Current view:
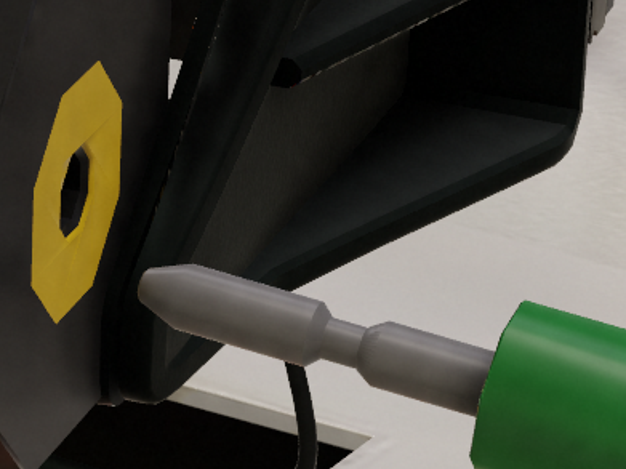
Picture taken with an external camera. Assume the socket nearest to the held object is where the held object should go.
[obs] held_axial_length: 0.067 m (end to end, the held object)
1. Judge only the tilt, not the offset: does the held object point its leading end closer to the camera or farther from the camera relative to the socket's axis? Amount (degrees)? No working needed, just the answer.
3° closer
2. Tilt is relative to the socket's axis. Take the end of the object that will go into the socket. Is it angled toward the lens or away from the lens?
Toward the lens
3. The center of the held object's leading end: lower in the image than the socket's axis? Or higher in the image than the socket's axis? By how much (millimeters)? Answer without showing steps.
7.0 mm lower
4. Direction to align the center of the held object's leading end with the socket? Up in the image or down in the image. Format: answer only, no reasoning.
up
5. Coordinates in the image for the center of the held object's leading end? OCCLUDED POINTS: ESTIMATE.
(141, 284)
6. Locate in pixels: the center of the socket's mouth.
(76, 192)
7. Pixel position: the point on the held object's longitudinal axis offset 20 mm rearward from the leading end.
(354, 346)
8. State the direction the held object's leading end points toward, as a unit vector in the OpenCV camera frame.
[-0.94, -0.27, 0.21]
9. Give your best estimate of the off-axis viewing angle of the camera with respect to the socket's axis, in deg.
72
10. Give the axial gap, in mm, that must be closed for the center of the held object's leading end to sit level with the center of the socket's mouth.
7.7 mm
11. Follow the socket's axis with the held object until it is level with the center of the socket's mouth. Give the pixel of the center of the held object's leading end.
(60, 269)
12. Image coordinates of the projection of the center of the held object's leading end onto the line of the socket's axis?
(157, 206)
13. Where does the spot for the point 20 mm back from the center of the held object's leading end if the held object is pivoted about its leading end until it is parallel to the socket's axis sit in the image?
(357, 322)
